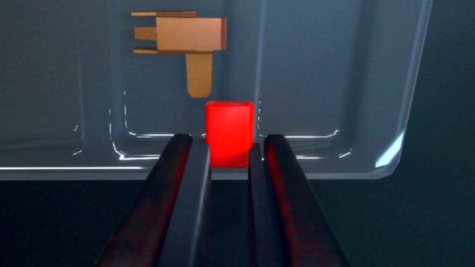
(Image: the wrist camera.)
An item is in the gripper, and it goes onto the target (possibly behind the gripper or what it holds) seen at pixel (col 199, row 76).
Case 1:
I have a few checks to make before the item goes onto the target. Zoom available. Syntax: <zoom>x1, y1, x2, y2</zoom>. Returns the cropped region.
<zoom>100, 20, 330, 250</zoom>
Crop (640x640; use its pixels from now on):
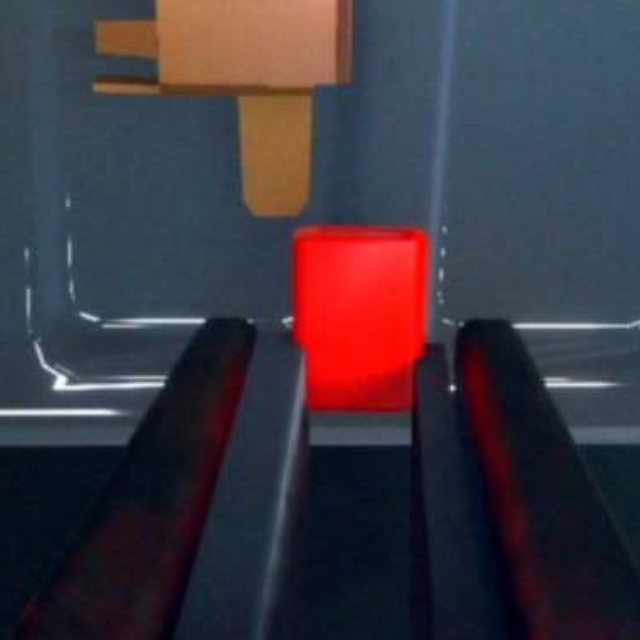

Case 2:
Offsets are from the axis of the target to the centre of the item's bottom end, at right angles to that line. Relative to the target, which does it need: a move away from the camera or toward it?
toward

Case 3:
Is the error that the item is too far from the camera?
Yes

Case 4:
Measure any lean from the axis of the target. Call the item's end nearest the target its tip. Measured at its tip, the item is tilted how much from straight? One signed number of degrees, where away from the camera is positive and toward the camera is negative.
+5°

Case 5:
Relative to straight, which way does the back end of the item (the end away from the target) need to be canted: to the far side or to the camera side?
Far side

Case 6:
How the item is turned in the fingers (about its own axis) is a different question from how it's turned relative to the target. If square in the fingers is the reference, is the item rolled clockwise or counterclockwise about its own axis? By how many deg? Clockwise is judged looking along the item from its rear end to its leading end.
clockwise, 1 degree

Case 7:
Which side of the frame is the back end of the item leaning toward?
Left

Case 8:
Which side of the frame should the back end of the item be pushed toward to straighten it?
Right

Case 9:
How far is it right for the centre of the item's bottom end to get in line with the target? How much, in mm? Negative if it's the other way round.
-2.1

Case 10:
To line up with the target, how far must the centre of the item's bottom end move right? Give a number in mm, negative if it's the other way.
-2.1
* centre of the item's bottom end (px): (358, 308)
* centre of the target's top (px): (275, 156)
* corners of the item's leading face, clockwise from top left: (295, 221), (424, 223), (418, 391), (295, 389)
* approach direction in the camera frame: [-0.14, -0.34, 0.93]

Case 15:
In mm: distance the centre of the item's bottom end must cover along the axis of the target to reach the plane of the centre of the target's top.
Unclear from nearly end-on: about 1 to 12 mm. A look from the side would help.
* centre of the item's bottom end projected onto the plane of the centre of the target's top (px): (351, 288)
